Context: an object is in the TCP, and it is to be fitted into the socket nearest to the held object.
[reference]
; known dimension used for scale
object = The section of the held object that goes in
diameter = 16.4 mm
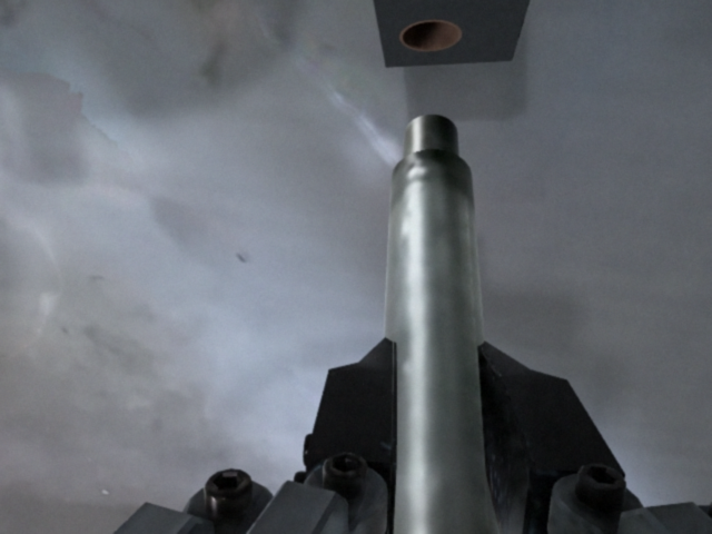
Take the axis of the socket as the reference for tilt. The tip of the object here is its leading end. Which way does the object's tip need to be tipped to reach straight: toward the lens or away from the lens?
Toward the lens, by 31°.
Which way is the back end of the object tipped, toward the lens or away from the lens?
Toward the lens
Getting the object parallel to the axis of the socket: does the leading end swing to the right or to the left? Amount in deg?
0°
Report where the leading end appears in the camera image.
(430, 136)
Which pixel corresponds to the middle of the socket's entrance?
(430, 36)
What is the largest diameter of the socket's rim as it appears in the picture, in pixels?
56 px
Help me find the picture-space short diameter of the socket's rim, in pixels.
28 px
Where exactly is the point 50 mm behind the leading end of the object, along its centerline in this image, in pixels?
(432, 266)
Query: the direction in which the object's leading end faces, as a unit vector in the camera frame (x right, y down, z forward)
[0.07, -0.80, 0.60]
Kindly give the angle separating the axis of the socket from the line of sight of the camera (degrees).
62°
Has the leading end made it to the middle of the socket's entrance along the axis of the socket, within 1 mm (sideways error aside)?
No
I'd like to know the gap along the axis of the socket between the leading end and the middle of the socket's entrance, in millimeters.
32.8 mm
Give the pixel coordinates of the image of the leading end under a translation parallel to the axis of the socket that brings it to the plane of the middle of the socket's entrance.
(430, 34)
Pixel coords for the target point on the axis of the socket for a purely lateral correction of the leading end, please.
(430, 137)
